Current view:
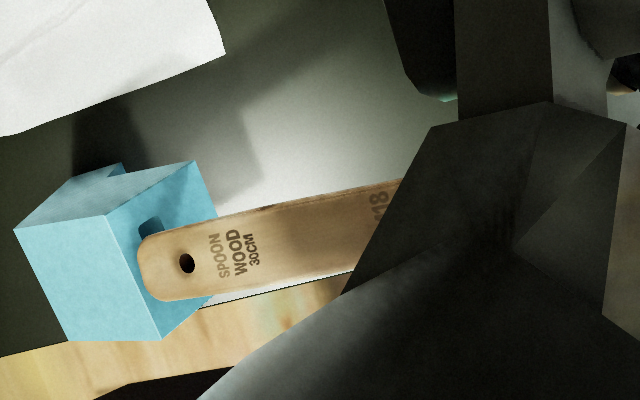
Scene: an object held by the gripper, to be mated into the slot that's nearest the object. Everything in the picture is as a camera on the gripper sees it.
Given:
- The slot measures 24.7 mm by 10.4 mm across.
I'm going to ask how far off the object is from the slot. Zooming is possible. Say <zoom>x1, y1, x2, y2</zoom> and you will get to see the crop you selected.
<zoom>40, 30, 410, 400</zoom>
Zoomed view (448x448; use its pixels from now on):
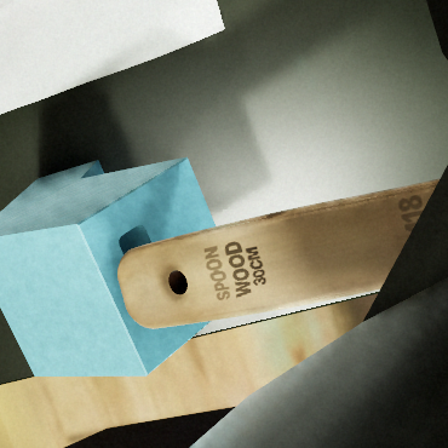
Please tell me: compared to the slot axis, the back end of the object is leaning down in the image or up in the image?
Up
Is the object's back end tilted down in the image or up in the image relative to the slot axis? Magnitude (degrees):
Up, 5°
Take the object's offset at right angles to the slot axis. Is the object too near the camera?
Yes
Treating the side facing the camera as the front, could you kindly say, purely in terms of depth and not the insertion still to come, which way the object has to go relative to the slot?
Toward the back
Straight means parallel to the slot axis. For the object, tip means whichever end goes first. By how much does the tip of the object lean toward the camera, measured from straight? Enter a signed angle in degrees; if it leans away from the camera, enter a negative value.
2°
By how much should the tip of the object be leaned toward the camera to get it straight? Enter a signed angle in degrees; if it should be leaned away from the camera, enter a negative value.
-2°
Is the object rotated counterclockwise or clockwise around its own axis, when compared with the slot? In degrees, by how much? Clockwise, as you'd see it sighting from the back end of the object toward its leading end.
Clockwise, 14°
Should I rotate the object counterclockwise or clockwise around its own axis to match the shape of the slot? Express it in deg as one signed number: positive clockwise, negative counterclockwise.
-14
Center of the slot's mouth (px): (147, 271)
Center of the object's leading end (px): (129, 290)
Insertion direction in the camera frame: [-0.80, 0.11, 0.59]
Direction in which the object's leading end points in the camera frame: [-0.81, 0.19, 0.56]
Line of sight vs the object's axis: 42°
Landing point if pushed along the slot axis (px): (123, 291)
